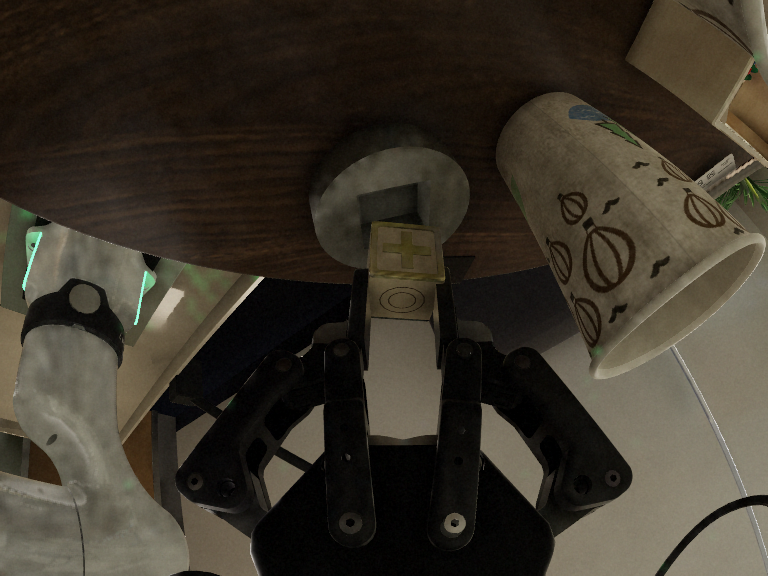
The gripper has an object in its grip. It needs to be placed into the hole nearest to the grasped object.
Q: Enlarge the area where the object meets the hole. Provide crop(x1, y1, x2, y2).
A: crop(290, 110, 490, 310)
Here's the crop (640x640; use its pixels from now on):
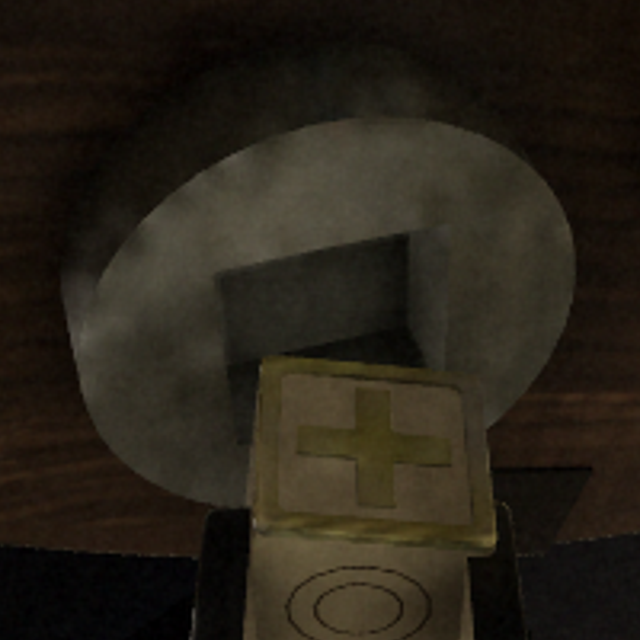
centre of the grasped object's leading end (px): [355, 439]
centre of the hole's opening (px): [338, 340]
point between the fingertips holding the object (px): [357, 555]
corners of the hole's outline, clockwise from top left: [212, 272], [450, 223], [443, 399], [237, 447]
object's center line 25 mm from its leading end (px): [358, 583]
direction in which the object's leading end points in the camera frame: [0.01, -0.81, 0.58]
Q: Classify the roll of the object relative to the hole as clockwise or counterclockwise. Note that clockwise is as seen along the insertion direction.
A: clockwise
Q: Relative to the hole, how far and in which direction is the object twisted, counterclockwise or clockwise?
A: It's twisted 9° clockwise.
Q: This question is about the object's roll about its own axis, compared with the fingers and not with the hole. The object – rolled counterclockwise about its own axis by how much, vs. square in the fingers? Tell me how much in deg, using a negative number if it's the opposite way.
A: -8
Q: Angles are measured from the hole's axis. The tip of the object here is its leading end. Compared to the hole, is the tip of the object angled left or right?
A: Right.
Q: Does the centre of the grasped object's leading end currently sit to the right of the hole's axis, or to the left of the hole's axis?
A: left
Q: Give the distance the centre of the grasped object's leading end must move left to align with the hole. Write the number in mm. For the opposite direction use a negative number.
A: -3
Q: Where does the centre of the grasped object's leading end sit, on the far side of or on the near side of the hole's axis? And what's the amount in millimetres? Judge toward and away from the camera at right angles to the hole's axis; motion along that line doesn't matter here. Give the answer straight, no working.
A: far side, 10 mm
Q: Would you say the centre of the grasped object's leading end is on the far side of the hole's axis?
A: yes
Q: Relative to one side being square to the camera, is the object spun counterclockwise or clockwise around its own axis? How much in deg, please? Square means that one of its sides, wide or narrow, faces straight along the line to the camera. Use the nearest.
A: clockwise, 9°
